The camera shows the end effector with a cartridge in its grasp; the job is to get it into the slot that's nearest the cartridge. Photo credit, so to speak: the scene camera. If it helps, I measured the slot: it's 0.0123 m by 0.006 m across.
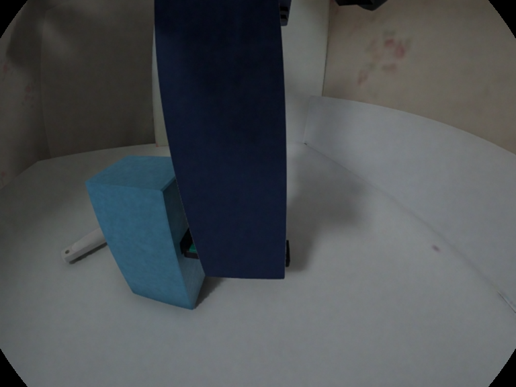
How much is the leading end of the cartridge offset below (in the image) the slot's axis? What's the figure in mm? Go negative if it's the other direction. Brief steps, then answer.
Leading end at (187, 244), slot at (186, 239)
Gap along the axis ≈ 0.3 mm
Pushed straight in, it lands at (186, 244)
Its miss has a component of 5.0 px down in the image
Scale that way ≈ 2.6 px/mm
Offset = 5.0 / 2.6 = 1.9 mm
Final answer: 1.9

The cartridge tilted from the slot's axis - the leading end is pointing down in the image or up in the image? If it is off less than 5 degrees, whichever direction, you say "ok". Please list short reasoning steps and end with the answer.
Leading end at (187, 244)
30 mm back along its center line: (266, 252)
If it were straight, that would be at (266, 254)
The difference has a component of 2.8 px up in the image
At about 2.73 px/mm, that's 2.8 / 2.73 = 1.0 mm
Its back end leans asin(1.0 / 30) = 2° that way, so its leading end points down in the image
Final answer: ok

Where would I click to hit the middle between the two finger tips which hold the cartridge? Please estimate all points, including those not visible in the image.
(247, 253)

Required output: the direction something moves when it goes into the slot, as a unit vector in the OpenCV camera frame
[-0.99, -0.09, 0.05]

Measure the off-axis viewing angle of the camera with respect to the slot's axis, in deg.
69

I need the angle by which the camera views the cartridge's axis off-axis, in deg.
68

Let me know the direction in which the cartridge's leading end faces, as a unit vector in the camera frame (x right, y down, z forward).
[-1.00, -0.06, 0.06]

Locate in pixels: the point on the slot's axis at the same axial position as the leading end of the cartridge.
(187, 239)
